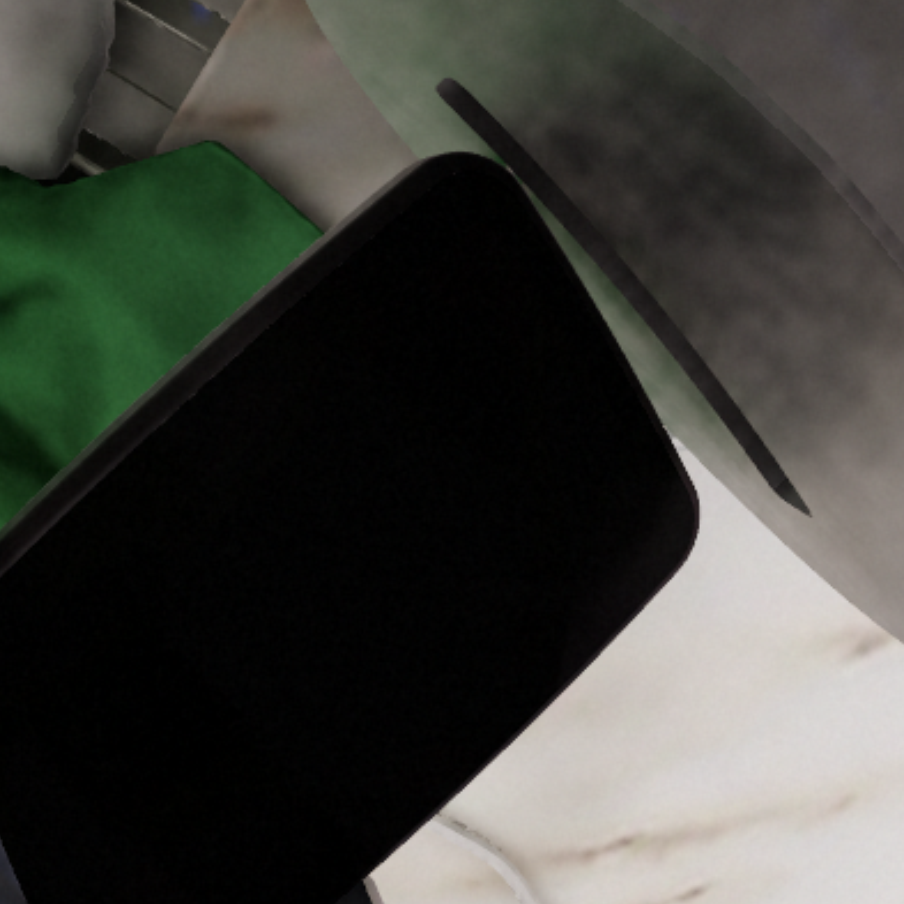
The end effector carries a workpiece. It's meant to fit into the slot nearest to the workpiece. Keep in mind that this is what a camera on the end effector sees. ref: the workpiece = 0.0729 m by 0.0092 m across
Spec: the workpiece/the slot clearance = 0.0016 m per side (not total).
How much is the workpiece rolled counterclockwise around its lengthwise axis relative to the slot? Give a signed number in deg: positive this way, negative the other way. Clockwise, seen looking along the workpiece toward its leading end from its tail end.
-10
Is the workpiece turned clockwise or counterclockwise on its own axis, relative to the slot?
Clockwise
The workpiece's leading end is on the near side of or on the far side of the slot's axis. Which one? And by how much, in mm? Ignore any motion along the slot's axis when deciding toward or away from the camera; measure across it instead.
12.2 mm to the far side
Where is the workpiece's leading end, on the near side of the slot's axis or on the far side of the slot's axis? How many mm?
12.2 mm to the far side
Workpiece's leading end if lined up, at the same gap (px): x=619, y=335
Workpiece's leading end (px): x=606, y=343
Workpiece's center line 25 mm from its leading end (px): x=485, y=461
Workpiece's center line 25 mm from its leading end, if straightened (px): x=480, y=464
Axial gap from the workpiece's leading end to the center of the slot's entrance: 5.2 mm
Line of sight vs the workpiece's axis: 64 degrees
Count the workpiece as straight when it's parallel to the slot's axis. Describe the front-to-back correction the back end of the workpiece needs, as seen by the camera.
Leaning away from the camera
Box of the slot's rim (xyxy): [432, 73, 817, 522]
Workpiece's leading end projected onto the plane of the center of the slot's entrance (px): x=631, y=318
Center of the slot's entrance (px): x=647, y=308
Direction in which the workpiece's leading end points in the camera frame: [0.73, -0.68, 0.03]
